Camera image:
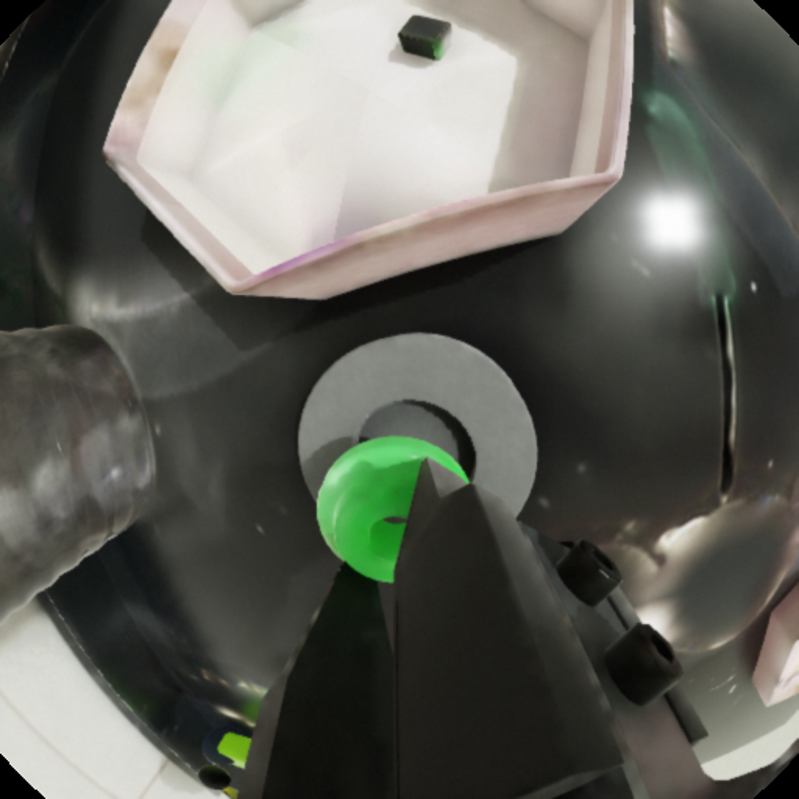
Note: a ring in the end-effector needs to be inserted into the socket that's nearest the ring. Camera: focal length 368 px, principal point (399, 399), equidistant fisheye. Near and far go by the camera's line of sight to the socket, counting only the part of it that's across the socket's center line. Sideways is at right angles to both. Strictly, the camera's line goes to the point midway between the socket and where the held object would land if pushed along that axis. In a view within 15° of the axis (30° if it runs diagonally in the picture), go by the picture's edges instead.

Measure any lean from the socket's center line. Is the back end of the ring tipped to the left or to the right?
right
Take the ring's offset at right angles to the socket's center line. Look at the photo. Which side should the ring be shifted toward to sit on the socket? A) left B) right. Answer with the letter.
A
